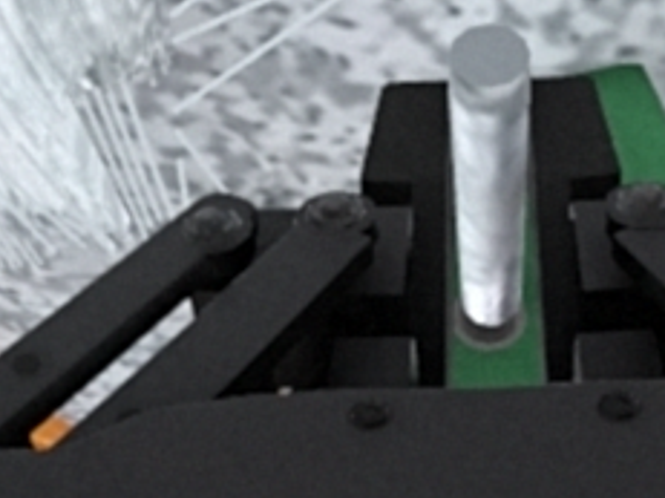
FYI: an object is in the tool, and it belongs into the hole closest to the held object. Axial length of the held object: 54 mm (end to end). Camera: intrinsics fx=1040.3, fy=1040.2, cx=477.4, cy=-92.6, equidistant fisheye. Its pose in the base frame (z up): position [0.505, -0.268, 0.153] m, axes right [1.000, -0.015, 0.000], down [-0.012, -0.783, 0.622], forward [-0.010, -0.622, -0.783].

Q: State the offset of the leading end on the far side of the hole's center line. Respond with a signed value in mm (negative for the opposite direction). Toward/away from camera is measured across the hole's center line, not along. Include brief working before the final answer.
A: Leading end at [491, 299], hole at [488, 317]
Gap along the axis ≈ 9.0 mm
Pushed straight in, it lands at [491, 329]
Its miss has a component of 12.4 px nearer to the camera
Scale that way ≈ 5.89 px/mm
Offset = 12.4 / 5.89 = 2.1 mm
Answer: -2.1
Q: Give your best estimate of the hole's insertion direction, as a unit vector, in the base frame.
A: [0.00, -1.00, 0.00]
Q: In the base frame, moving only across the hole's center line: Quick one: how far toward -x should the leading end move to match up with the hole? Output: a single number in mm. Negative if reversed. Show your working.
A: Move to the right ≈ -0.4 mm, along [1.00, 0.00, 0.00]
Move further from the camera ≈ 2.1 mm, along [0.00, 0.00, -1.00]
x: -0.4 × 1.0 + 2.1 × 0.0 = -0.4 mm
Answer: +0.4
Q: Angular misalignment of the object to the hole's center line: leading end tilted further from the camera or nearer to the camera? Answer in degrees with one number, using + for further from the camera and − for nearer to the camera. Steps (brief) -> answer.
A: If it were straight, the object would be seen about 30° from end-on
It's seen about 25° from end-on
Its back end leans 30 - 25 = 5° nearer to the camera, so its leading end points further from the camera
Answer: +5
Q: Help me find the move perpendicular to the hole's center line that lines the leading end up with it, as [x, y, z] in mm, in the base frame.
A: [-0.4, 0.0, -2.1]
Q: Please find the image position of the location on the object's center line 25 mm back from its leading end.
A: [490, 209]
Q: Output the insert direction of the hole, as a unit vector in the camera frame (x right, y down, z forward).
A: [0.02, 0.78, 0.62]
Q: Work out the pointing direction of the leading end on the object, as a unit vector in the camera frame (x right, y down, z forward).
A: [0.01, 0.73, 0.68]
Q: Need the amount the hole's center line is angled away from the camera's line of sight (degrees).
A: 29 deg
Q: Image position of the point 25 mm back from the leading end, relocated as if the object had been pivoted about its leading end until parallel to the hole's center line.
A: [490, 195]
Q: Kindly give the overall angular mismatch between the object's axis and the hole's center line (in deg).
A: 5 deg
